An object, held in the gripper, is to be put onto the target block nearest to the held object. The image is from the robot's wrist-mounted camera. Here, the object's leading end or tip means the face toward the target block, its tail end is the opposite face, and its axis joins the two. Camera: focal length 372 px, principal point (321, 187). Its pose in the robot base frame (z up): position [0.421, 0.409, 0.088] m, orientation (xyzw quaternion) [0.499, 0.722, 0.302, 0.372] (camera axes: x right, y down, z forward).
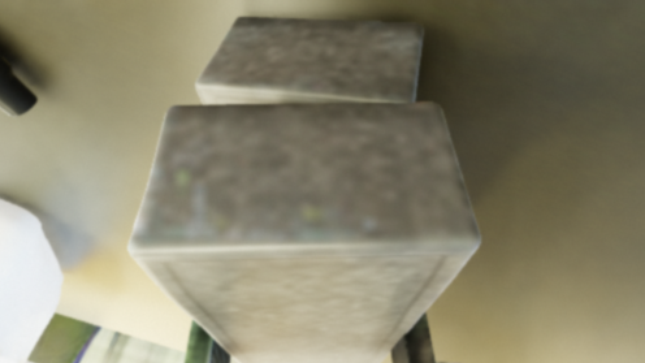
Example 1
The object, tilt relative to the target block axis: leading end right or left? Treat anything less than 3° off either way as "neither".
left
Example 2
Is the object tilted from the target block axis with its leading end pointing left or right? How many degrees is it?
left, 15°
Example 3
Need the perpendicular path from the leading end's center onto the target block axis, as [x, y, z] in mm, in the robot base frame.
[6.3, 3.9, 0.0]
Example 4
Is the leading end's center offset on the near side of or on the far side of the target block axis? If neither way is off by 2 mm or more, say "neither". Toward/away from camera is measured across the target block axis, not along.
near side
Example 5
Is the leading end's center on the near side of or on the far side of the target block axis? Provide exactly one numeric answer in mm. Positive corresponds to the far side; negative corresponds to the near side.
-7
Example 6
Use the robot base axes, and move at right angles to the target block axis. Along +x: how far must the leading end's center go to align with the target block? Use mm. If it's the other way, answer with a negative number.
+6
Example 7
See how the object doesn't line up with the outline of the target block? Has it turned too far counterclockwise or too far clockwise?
clockwise
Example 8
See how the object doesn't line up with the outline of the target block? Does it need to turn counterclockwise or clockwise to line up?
counterclockwise
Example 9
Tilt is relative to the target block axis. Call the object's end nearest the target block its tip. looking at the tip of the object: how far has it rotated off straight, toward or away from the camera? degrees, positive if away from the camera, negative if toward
+2°
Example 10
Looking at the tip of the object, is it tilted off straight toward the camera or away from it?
Away
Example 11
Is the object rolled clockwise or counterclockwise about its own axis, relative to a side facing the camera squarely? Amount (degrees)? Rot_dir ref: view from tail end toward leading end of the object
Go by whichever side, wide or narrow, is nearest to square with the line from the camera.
0°
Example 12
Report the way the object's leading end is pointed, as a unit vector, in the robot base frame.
[0.07, -0.26, -0.96]
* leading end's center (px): (309, 248)
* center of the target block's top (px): (323, 232)
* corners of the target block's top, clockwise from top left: (188, 81), (417, 100), (388, 304), (286, 284)
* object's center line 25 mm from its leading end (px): (310, 329)
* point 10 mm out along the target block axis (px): (316, 258)
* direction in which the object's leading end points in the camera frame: [-0.03, -0.83, 0.56]
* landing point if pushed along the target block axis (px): (317, 221)
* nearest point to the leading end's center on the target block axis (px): (316, 258)
